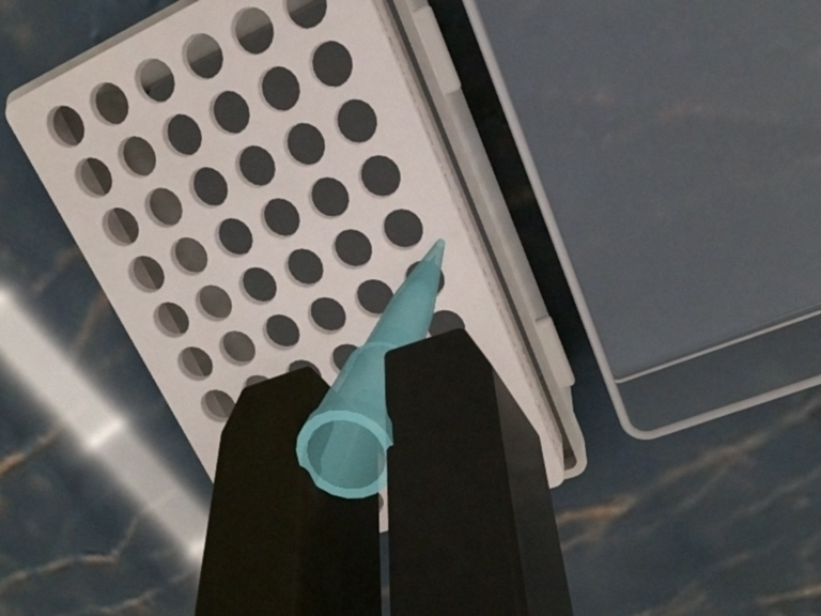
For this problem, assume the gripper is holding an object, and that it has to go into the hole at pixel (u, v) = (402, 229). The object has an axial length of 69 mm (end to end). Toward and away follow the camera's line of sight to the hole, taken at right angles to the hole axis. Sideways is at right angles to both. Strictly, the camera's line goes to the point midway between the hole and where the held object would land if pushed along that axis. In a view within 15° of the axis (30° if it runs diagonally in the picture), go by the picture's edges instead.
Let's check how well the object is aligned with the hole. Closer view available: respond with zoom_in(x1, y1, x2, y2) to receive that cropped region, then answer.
zoom_in(330, 130, 540, 340)
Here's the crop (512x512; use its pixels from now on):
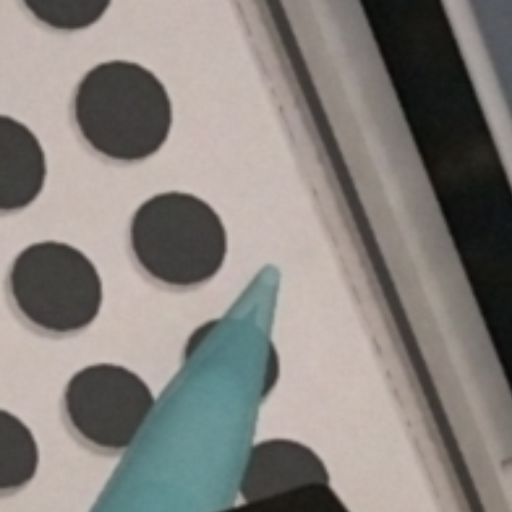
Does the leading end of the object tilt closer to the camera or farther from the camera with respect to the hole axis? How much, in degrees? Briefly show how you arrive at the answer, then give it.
If it were straight, the object would be seen about 16° from end-on
It's seen about 18° from end-on
Its rear end leans 18 - 16 = 2° farther from the camera, so its leading end points closer to the camera
=> 2° closer
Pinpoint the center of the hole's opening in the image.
[175, 242]
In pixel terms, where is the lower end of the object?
[270, 274]
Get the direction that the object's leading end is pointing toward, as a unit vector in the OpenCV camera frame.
[0.17, -0.36, 0.92]
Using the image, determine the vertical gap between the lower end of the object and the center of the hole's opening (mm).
2.2
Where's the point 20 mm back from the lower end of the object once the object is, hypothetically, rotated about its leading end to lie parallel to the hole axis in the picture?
[231, 355]
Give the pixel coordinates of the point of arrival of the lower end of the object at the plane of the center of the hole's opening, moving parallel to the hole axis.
[273, 267]
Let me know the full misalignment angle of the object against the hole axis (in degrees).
1
